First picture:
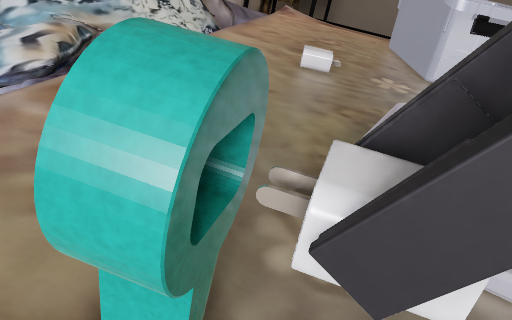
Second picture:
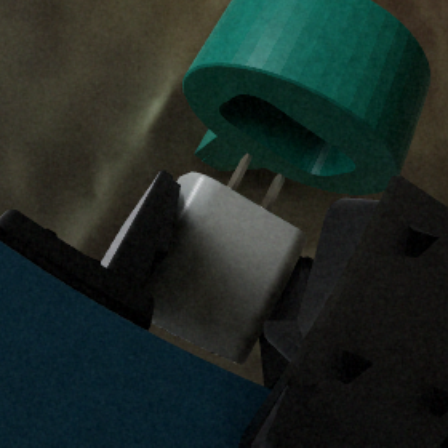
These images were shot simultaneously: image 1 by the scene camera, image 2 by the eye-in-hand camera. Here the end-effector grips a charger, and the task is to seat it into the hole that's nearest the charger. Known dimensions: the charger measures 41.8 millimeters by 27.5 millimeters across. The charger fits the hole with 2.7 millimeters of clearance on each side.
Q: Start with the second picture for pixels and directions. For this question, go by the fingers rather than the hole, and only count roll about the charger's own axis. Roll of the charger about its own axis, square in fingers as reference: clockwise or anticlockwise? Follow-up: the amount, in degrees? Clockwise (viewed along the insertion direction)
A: Clockwise, 1°
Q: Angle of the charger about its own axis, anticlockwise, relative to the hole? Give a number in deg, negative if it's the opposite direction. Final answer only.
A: 2
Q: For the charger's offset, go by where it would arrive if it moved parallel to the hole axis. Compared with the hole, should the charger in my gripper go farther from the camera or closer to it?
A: It should go farther from the camera.
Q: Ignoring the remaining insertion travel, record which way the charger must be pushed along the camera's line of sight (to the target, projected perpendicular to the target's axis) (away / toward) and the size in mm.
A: Away, 5.0 mm
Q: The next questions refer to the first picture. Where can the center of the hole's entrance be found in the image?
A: (226, 174)
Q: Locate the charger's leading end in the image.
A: (263, 181)
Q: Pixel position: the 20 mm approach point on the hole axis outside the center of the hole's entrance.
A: (286, 195)
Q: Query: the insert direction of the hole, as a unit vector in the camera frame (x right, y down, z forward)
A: [-0.93, -0.31, 0.19]
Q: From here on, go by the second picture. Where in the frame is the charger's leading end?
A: (265, 164)
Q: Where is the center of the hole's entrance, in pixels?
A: (285, 139)
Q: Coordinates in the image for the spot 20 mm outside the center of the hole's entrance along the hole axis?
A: (259, 191)
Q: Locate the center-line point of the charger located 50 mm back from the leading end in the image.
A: (189, 306)
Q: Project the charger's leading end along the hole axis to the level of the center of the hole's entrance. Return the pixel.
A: (282, 131)
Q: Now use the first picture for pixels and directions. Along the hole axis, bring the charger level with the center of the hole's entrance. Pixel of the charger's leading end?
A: (223, 168)
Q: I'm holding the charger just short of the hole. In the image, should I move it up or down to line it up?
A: down
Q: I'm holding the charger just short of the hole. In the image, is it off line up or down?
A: up
